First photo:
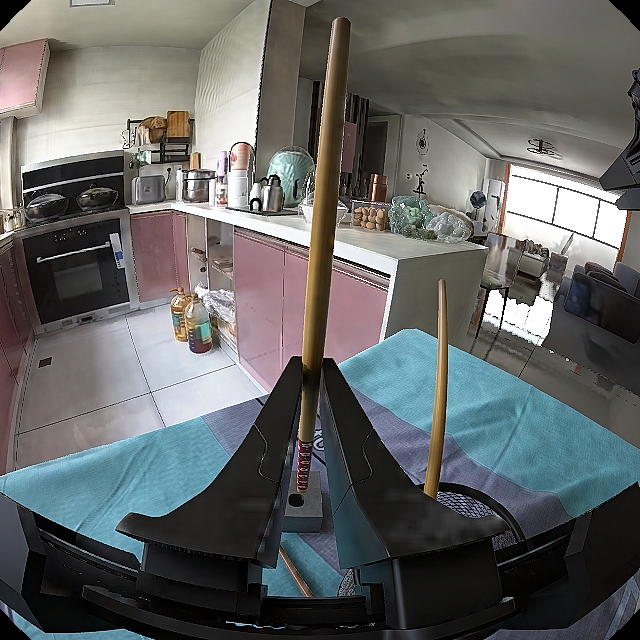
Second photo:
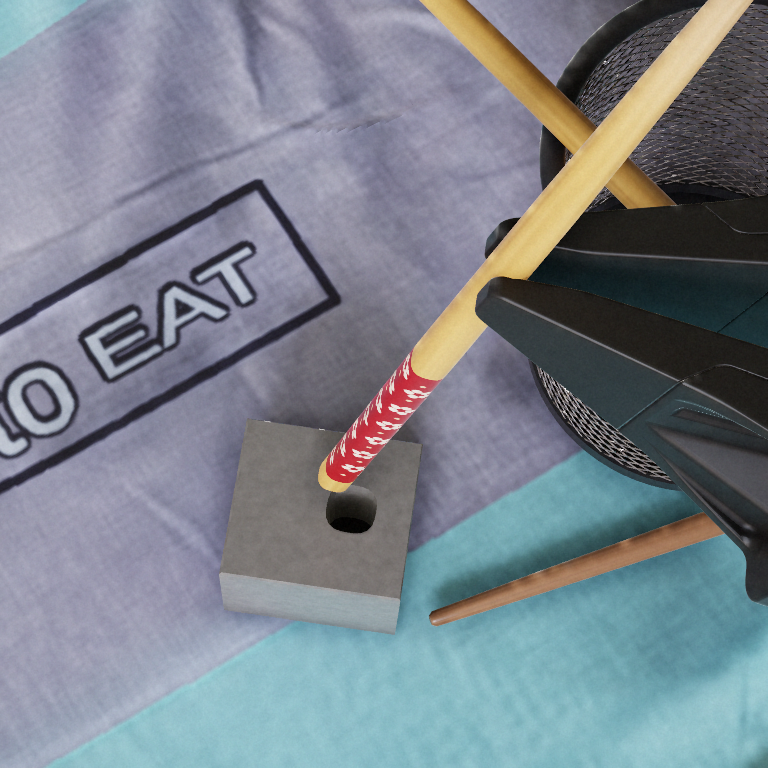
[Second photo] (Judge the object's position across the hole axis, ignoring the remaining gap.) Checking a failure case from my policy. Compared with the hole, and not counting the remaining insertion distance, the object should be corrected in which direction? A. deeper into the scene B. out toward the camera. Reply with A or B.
B
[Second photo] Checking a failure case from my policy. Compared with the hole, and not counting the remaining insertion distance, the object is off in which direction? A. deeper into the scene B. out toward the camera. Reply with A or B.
A
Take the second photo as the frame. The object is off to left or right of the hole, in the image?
Left
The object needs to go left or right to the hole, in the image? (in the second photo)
Right
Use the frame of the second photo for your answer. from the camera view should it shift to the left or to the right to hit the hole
to the right
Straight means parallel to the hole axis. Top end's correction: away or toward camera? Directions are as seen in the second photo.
away
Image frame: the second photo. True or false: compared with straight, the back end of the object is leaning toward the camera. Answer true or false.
true
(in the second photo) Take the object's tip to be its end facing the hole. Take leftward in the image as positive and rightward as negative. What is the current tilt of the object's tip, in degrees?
12°
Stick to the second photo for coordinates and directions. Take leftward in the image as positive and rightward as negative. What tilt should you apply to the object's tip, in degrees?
-12°
